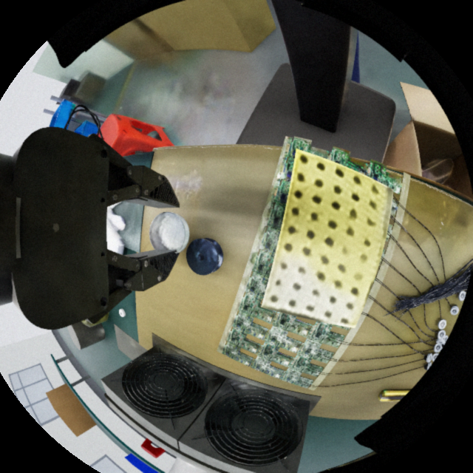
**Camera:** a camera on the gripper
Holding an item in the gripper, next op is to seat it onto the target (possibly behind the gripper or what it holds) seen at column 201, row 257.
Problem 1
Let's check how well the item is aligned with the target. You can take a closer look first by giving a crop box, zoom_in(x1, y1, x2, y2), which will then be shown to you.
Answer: zoom_in(120, 140, 270, 290)
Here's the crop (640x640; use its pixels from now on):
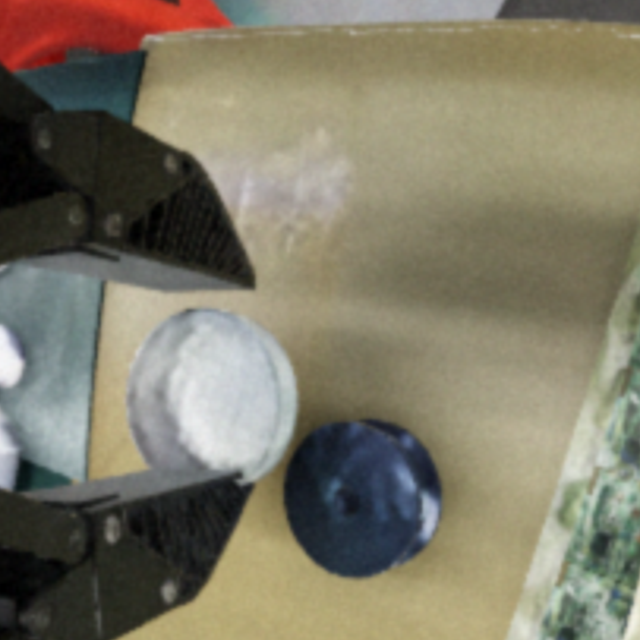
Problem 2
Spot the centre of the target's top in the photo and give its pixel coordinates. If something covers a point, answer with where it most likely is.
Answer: [347, 501]
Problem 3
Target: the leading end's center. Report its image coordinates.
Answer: [216, 401]
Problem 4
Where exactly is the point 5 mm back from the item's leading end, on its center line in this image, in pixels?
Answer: [206, 402]
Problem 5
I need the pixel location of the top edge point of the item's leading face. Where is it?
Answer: [205, 311]
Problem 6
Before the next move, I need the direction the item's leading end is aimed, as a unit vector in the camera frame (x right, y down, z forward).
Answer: [0.20, -0.05, 0.98]
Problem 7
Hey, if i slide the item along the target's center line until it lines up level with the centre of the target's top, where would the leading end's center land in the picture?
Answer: [257, 399]
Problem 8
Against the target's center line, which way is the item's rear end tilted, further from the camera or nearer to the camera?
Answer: Nearer
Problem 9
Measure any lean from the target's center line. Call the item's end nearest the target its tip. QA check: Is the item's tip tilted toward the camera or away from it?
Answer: The tip is tilted 10° away from the camera.
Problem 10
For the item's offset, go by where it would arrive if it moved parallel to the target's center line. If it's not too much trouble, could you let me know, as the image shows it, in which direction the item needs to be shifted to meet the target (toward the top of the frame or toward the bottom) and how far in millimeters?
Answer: Toward the bottom of the frame, 30 mm
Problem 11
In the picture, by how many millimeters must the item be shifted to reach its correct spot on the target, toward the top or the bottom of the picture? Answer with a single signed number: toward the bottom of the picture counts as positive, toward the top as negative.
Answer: +30 mm
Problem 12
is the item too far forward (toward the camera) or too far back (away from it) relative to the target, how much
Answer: too far back, 24 mm
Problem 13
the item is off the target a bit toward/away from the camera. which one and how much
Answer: away, 24 mm
